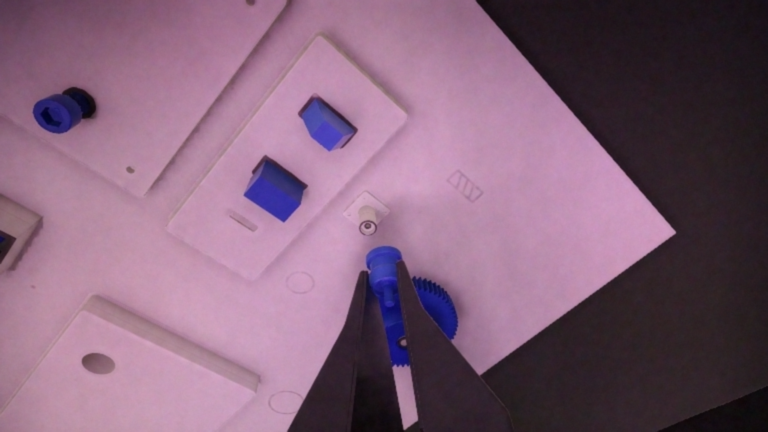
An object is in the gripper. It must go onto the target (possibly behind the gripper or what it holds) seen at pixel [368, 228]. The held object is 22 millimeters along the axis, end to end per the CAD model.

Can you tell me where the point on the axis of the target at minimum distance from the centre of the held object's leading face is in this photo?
(371, 268)
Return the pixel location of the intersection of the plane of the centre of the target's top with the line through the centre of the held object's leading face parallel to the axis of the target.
(378, 217)
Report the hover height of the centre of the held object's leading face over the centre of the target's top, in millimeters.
31.2 mm
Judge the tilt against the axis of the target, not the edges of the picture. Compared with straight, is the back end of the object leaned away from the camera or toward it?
Away from the camera
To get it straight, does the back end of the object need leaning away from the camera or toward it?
Toward the camera
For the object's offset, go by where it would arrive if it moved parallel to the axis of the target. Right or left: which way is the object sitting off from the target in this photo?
right
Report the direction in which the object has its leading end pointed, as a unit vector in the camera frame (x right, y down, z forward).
[-0.11, -0.73, 0.67]
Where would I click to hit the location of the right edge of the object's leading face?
(401, 254)
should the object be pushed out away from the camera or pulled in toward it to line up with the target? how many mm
pushed out away from the camera, 5.3 mm
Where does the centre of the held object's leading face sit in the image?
(383, 256)
